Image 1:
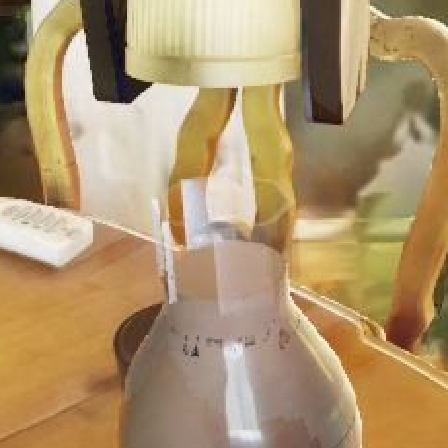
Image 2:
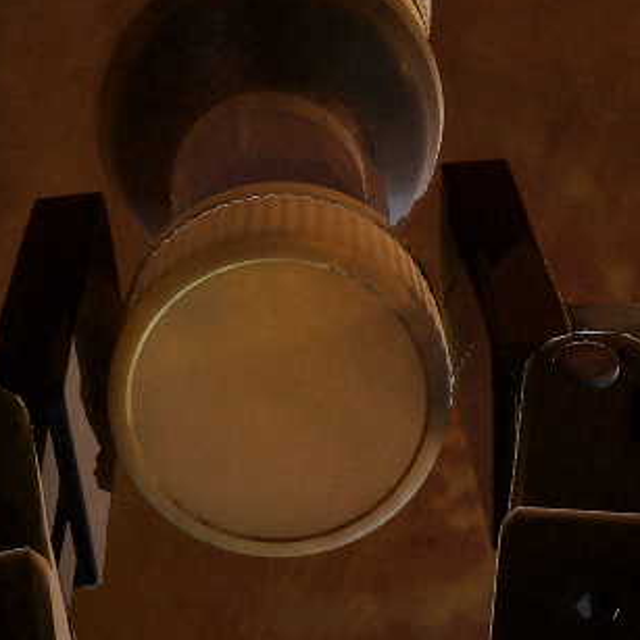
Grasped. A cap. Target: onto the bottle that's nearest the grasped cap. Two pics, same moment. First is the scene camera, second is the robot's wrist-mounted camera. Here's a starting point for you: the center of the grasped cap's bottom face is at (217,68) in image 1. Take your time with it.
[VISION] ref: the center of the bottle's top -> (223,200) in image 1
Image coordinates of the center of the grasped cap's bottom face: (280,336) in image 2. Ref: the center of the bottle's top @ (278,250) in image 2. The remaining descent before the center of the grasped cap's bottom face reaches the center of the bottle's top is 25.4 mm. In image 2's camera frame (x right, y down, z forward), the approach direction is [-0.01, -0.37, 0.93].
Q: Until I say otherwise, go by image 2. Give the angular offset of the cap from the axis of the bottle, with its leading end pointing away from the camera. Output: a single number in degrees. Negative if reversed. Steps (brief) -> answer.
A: Leading end at (280,336)
20 mm back along its center line: (281,411)
If it were straight, that would be at (283,425)
The difference has a component of 14.4 px closer to the camera
At about 9.76 px/mm, that's 14.4 / 9.76 = 1.5 mm
Its back end leans asin(1.5 / 20) = 4° that way, so its leading end points farther from the camera
Final answer: 4
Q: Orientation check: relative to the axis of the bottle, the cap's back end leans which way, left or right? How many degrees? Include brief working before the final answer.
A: Leading end at (280,336)
20 mm back along its center line: (281,411)
If it were straight, that would be at (283,425)
The difference has a component of 1.6 px left
At about 10.93 px/mm, that's 1.6 / 10.93 = 0.1 mm
Its back end leans asin(0.1 / 20) = 0° that way
Final answer: 0 degrees
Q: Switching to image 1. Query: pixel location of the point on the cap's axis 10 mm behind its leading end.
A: (217,12)
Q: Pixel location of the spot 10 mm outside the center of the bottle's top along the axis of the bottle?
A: (220,150)
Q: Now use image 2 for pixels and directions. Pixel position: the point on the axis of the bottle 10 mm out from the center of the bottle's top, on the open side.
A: (279,281)
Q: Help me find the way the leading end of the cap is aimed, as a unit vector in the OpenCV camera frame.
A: [0.00, -0.30, 0.95]
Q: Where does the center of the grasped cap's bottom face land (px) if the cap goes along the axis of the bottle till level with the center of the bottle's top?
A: (277,250)
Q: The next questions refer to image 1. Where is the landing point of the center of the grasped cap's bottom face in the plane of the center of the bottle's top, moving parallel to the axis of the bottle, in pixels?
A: (222,200)
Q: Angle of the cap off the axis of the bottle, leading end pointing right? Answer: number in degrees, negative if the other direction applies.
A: -1
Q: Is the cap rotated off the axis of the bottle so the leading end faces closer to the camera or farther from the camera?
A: Closer
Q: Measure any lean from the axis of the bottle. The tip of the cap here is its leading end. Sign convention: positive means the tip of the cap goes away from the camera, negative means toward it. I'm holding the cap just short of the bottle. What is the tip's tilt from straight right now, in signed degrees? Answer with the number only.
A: -4
